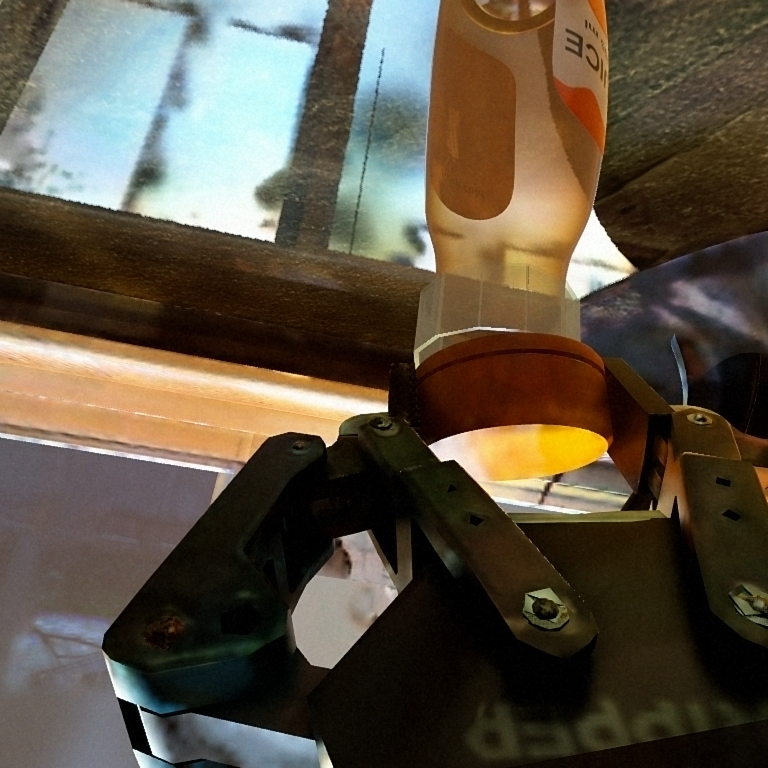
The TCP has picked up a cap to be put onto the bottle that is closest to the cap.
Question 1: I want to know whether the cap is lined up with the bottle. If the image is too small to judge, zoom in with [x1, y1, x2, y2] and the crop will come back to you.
[310, 250, 660, 600]
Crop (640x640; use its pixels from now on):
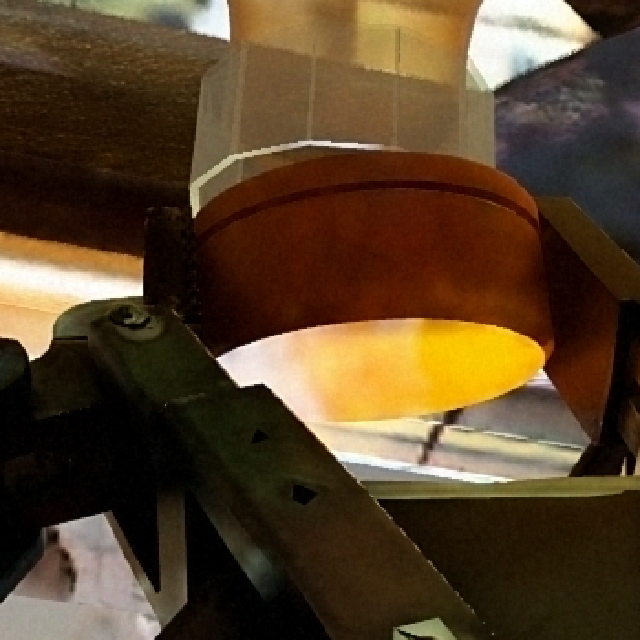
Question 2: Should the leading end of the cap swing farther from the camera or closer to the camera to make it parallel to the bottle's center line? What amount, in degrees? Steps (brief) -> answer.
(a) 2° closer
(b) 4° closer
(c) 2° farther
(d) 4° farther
If it were straight, the cap would be seen about 66° from end-on
It's seen about 64° from end-on
Its rear end leans 66 - 64 = 2° closer to the camera, so its leading end points farther from the camera
Answer: a
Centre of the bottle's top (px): (335, 213)
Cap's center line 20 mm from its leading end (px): (366, 354)
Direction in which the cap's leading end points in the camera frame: [0.00, -0.90, 0.43]
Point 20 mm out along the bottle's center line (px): (329, 332)
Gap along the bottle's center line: 3.8 mm
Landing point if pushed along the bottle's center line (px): (355, 212)
